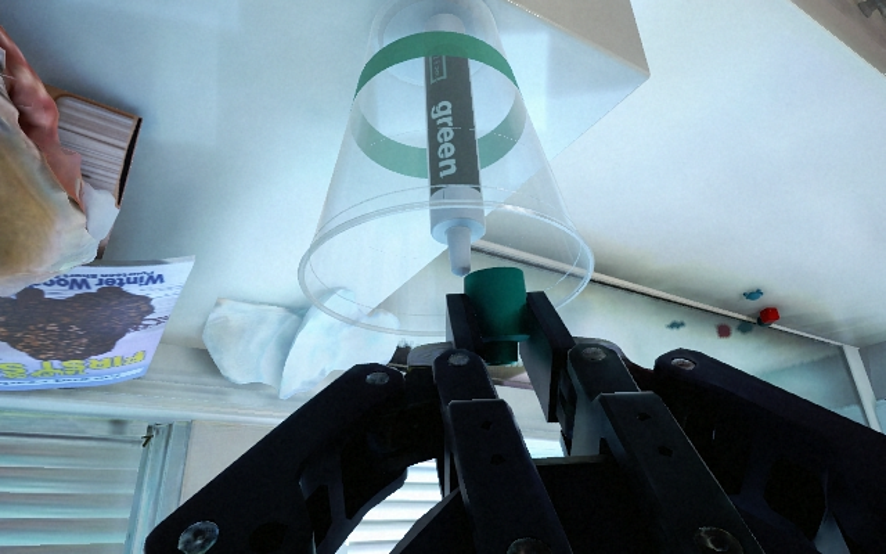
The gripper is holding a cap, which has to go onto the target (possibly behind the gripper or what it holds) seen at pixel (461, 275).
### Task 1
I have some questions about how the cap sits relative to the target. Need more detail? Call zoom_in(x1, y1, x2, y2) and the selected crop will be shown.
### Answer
zoom_in(370, 220, 530, 380)
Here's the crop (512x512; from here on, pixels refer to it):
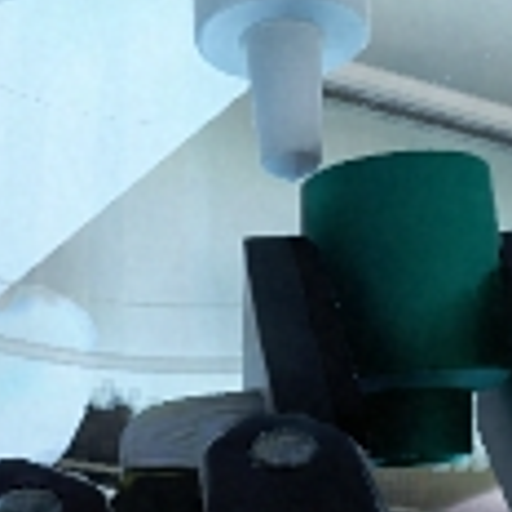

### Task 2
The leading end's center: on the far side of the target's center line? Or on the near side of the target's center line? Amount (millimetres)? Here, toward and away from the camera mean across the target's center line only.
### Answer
near side, 2 mm

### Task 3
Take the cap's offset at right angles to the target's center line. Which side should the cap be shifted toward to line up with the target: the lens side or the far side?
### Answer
the far side

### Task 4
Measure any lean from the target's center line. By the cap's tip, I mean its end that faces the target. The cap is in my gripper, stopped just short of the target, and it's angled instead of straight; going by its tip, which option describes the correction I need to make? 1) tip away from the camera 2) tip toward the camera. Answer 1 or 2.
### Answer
1

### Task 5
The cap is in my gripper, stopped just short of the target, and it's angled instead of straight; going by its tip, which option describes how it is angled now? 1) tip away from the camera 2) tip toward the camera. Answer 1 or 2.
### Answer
2

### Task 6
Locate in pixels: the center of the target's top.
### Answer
[291, 177]

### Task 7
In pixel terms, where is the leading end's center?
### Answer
[393, 173]

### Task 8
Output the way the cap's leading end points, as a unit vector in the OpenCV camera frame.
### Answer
[-0.05, -0.96, 0.27]

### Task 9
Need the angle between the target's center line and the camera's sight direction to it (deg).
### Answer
63.5°

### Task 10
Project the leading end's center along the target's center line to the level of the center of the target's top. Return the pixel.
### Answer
[392, 159]

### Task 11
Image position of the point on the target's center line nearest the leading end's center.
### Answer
[292, 190]
